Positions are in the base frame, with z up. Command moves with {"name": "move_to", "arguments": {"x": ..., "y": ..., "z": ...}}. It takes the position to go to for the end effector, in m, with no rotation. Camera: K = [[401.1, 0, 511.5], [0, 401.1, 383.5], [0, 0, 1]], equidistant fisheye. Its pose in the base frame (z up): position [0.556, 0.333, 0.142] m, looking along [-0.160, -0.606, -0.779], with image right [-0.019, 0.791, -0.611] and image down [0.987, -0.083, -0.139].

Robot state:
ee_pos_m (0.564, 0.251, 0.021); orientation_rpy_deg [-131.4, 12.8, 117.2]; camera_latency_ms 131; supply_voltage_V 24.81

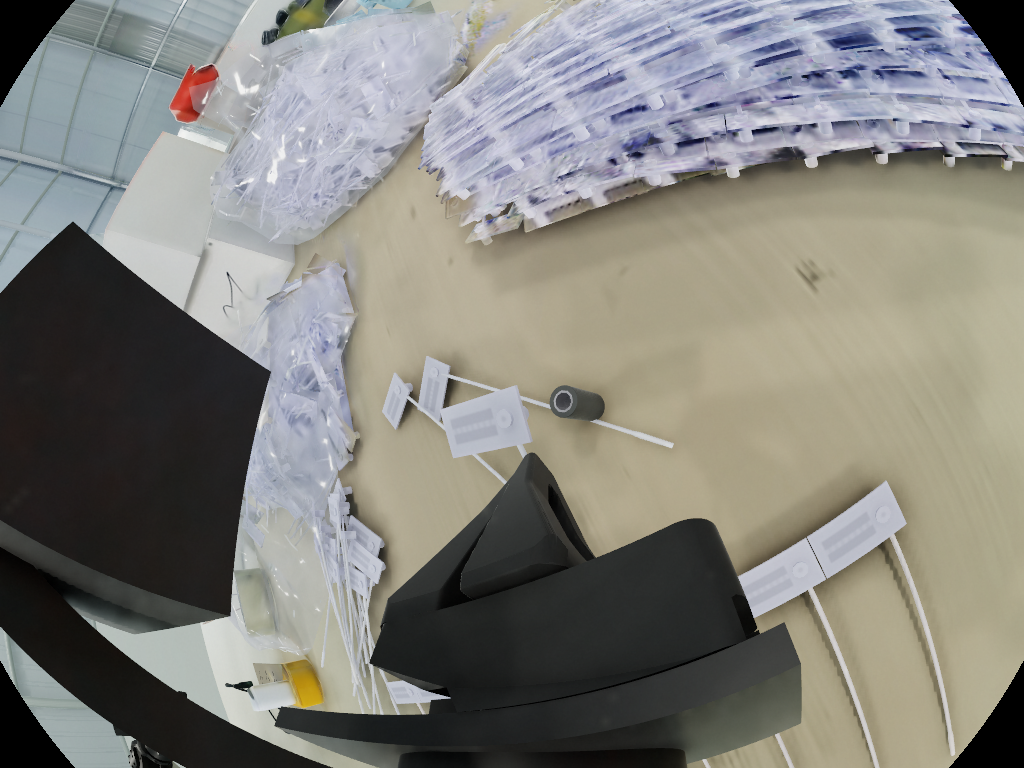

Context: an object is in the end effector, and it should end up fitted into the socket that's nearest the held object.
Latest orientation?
[-131.4, 12.8, 117.2]
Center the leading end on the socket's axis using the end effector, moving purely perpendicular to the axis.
{"name": "move_to", "arguments": {"x": 0.556, "y": 0.251, "z": 0.021}}
